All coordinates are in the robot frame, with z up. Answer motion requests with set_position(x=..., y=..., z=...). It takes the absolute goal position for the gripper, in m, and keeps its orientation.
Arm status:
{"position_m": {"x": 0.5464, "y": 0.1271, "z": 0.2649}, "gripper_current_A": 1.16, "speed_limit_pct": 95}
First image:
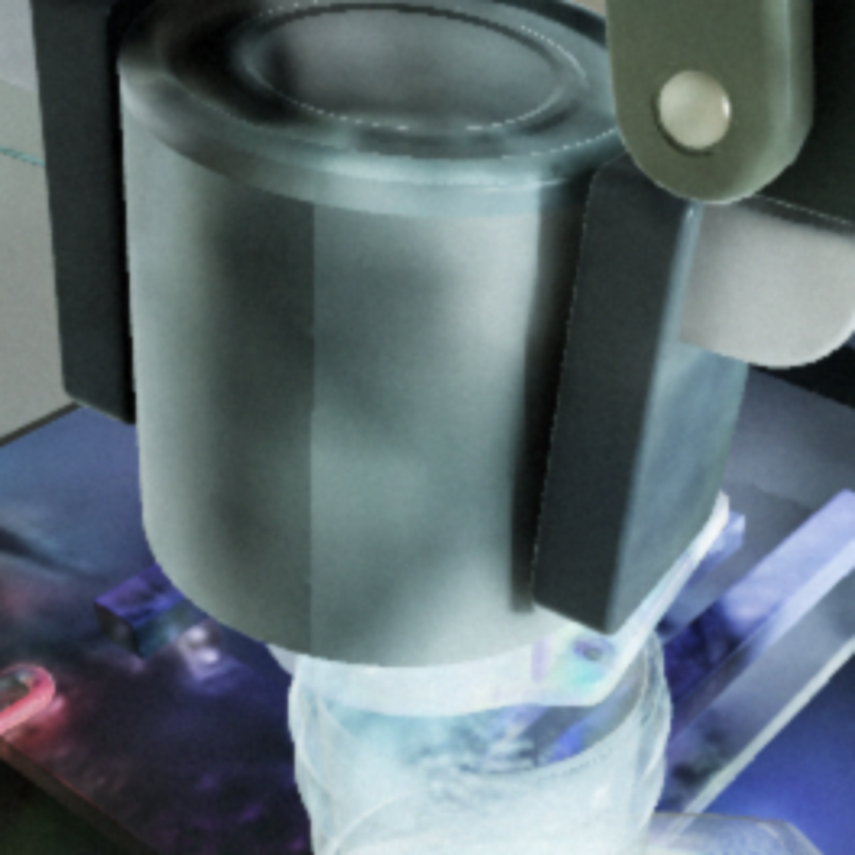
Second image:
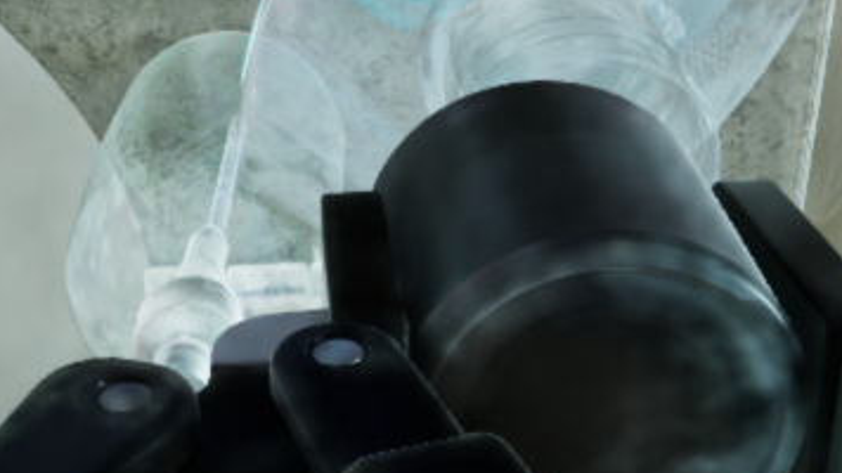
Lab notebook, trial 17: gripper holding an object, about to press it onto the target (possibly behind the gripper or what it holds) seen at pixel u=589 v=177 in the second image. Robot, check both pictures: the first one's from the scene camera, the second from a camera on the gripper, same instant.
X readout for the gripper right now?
0.5464 m
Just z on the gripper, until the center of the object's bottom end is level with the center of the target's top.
set_position(x=0.5464, y=0.1271, z=0.2508)
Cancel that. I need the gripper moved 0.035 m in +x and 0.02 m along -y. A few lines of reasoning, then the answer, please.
Now at {"x": 0.5464, "y": 0.1271, "z": 0.2649}
Move by {"x": 0.0350, "y": -0.0200, "z": 0.0000}
x: 0.5464 + 0.0350 = 0.5814
y: 0.1271 - 0.0200 = 0.1071
z: 0.2649 + 0.0000 = 0.2649
So: set_position(x=0.5814, y=0.1071, z=0.2649)
